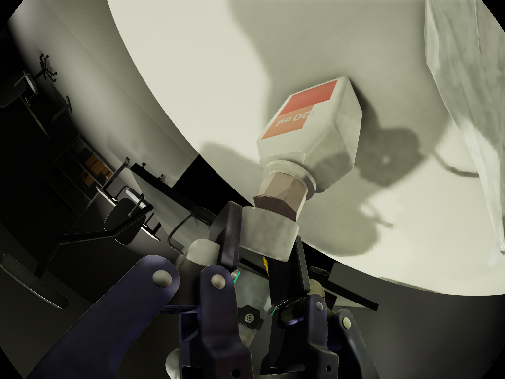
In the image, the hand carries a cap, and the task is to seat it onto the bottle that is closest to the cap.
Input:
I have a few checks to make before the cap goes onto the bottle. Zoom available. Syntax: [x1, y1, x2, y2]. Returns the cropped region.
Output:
[210, 170, 310, 270]
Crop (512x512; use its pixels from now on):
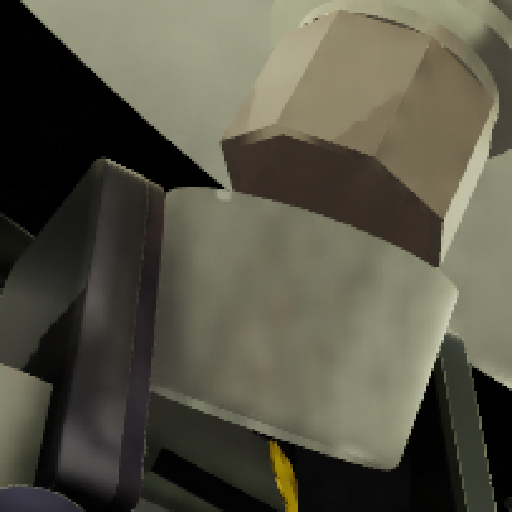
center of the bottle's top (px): (331, 206)
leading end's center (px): (310, 250)
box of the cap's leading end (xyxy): [166, 186, 457, 304]
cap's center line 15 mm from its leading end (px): (258, 394)
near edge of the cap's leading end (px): (331, 219)
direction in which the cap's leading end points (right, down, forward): [0.35, -0.89, 0.31]
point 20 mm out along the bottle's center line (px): (239, 383)
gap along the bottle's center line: 4 mm
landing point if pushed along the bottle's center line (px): (326, 218)
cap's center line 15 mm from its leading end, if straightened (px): (242, 381)

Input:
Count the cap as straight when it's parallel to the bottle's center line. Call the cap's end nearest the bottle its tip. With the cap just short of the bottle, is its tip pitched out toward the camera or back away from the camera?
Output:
Out toward the camera

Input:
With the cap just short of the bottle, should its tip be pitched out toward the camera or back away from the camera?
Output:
Back away from the camera

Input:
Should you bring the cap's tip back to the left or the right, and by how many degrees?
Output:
The right, 7°

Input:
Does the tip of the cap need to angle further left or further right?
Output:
Further right

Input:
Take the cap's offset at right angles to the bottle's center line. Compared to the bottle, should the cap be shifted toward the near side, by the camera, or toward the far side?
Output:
Toward the near side, 3 mm.

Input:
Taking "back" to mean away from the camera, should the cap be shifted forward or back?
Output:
forward
